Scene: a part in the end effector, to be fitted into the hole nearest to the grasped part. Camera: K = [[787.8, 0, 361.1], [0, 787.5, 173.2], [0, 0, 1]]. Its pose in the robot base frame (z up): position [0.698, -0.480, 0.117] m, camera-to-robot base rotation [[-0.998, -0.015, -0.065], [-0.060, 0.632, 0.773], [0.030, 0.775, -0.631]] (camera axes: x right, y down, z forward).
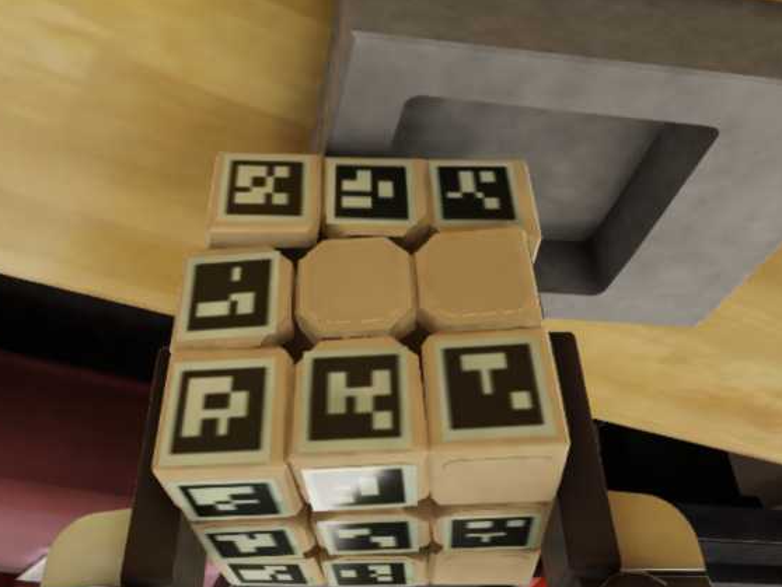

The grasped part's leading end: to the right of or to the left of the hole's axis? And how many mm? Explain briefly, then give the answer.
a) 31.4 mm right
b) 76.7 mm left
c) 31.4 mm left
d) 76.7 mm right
Leading end at (368, 248), hole at (520, 212)
Gap along the axis ≈ 4.6 mm
Pushed straight in, it lands at (367, 229)
Its miss has a component of 153.4 px left
Scale that way ≈ 4.88 px/mm
Offset = 153.4 / 4.88 = 31.4 mm
Answer: c
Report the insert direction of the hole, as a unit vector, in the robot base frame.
[0.00, 0.00, -1.00]
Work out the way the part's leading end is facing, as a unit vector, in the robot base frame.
[-0.02, 0.07, -1.00]
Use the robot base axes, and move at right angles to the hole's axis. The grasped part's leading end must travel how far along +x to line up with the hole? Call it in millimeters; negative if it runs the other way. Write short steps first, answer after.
Move right ≈ 31.4 mm, along [-0.98, -0.21, 0.00]
Move to the far side ≈ -0.1 mm, along [-0.21, 0.98, 0.00]
x: 31.4 × -0.98 + -0.1 × -0.21 = -30.8 mm
Answer: -30.8
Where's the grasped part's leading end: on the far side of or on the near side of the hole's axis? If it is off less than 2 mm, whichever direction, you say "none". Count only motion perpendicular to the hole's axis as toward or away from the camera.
none
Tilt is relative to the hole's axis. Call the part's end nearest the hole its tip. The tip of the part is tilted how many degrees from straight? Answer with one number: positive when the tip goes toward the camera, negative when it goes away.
-4°
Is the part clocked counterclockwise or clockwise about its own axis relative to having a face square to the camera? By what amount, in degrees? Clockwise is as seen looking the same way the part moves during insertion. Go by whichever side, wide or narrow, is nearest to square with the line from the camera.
Clockwise, 5 deg
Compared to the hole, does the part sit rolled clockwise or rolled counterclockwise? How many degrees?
Counterclockwise, 7 deg
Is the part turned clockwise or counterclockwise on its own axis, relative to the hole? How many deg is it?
Counterclockwise, 7 deg
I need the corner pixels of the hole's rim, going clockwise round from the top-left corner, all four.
(406, 93), (734, 127), (600, 296), (349, 280)
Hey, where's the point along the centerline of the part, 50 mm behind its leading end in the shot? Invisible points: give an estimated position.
(375, 494)
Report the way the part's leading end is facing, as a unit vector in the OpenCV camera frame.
[-0.02, -0.73, 0.69]
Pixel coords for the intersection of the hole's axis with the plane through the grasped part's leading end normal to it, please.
(523, 231)
